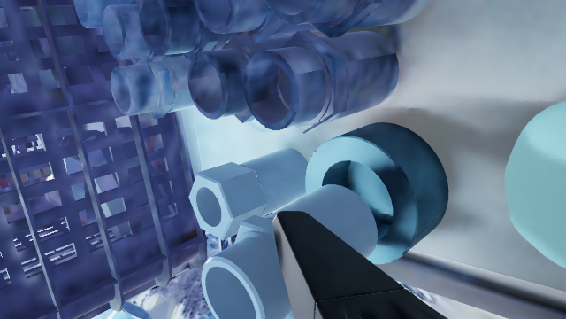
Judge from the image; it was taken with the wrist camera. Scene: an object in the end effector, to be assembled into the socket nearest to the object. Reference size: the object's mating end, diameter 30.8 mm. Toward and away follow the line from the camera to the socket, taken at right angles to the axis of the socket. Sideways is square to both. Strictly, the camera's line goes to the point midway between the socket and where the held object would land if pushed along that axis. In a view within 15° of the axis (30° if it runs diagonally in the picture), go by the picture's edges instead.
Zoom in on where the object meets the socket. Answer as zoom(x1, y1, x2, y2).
zoom(150, 39, 430, 319)
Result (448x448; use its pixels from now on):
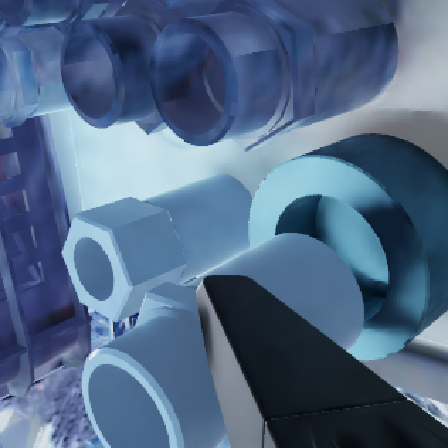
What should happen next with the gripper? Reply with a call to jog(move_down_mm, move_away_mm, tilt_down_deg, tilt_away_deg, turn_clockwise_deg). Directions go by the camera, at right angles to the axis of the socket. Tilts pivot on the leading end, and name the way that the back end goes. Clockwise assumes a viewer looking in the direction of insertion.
jog(-4.3, -0.3, -2, 4, 0)
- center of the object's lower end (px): (306, 294)
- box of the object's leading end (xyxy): [253, 231, 365, 355]
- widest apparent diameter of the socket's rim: 141 px
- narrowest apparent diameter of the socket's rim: 102 px
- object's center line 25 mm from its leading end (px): (238, 341)
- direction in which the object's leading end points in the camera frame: [0.65, -0.27, 0.70]
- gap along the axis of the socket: 12 mm
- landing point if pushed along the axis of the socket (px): (336, 276)
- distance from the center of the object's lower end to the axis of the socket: 4 mm
